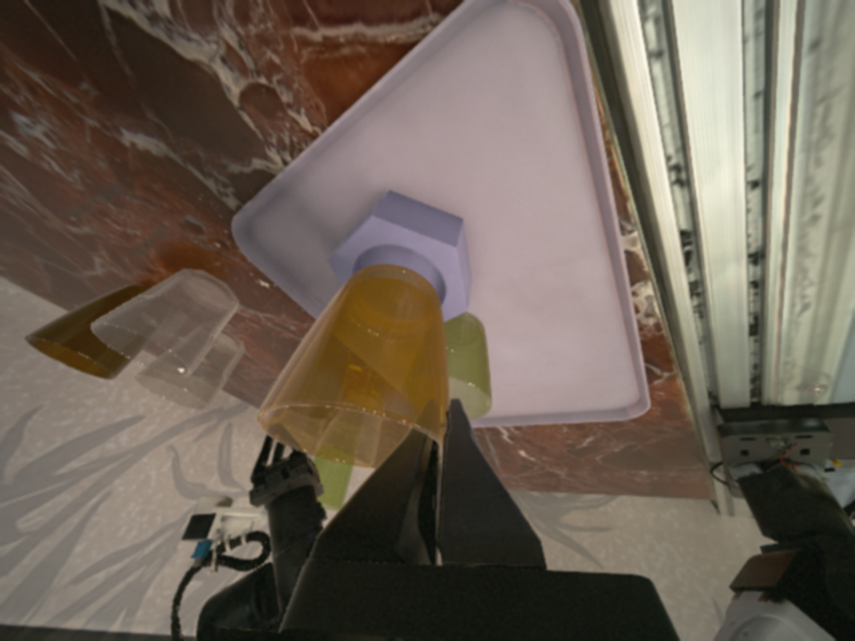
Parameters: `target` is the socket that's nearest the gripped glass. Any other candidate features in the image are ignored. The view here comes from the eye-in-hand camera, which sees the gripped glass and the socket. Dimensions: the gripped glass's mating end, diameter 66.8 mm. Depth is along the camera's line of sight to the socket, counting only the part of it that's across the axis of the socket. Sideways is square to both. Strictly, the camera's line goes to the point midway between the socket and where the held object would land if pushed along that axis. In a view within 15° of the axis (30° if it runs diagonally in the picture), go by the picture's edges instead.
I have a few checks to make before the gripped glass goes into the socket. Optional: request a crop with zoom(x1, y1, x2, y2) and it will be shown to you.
zoom(270, 160, 630, 520)
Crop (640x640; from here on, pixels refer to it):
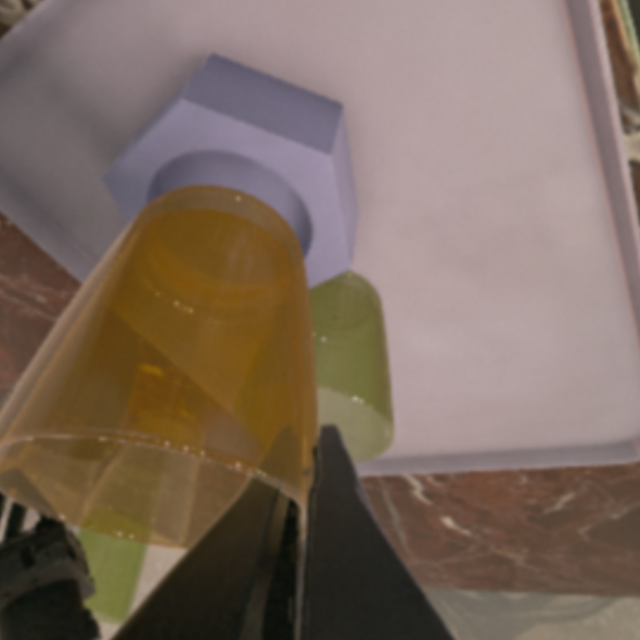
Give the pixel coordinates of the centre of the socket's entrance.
[228, 225]
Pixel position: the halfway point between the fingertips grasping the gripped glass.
[307, 443]
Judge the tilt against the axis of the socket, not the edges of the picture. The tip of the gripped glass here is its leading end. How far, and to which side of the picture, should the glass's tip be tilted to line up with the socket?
6° to the right
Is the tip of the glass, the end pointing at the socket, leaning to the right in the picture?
No
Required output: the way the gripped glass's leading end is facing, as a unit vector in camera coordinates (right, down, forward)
[0.10, -0.75, 0.65]
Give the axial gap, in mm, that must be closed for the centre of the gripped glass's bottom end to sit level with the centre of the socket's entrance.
18.9 mm
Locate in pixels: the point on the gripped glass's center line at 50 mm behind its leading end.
[190, 362]
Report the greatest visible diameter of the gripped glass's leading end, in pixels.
162 px
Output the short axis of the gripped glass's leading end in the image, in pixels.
112 px
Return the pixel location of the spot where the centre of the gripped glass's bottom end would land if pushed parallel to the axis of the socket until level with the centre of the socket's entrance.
[233, 215]
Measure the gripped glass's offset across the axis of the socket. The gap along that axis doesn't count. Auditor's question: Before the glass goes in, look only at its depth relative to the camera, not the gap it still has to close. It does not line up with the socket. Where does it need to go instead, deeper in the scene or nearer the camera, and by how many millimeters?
Deeper in the scene, 5.9 mm
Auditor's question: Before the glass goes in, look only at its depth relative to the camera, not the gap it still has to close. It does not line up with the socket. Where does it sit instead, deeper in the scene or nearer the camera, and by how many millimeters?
Nearer the camera, 5.9 mm
